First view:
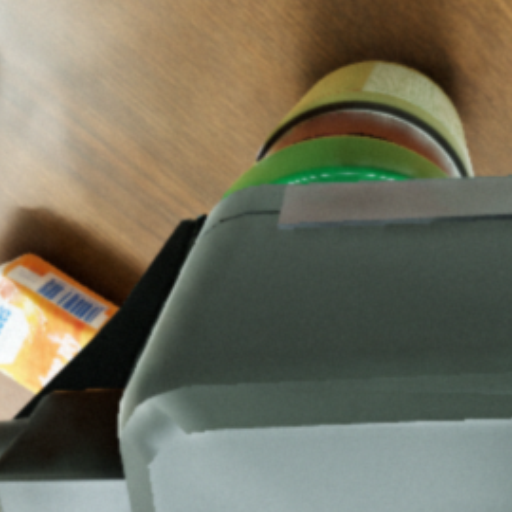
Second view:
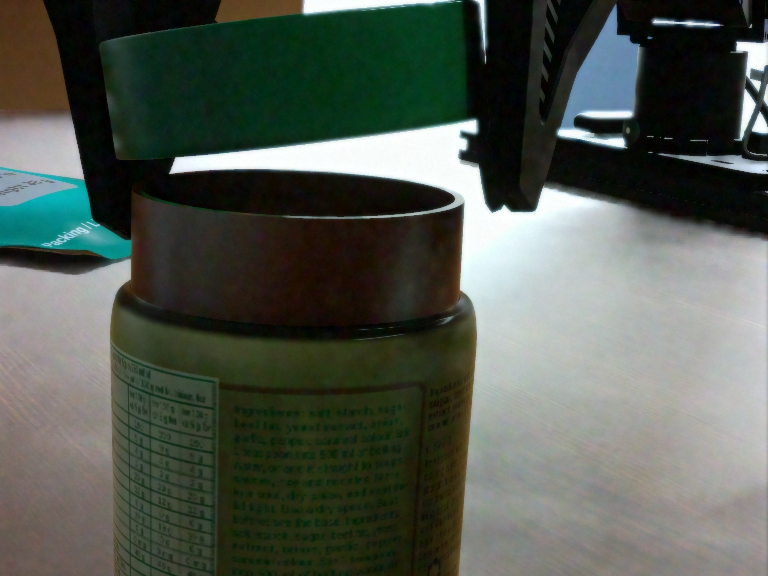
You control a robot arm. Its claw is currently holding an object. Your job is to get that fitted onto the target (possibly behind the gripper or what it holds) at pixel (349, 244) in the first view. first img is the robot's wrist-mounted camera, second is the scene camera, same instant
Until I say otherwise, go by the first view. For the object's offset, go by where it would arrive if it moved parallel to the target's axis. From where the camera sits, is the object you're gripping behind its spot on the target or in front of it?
Behind
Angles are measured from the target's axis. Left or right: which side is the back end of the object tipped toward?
Right
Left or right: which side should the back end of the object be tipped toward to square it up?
Left
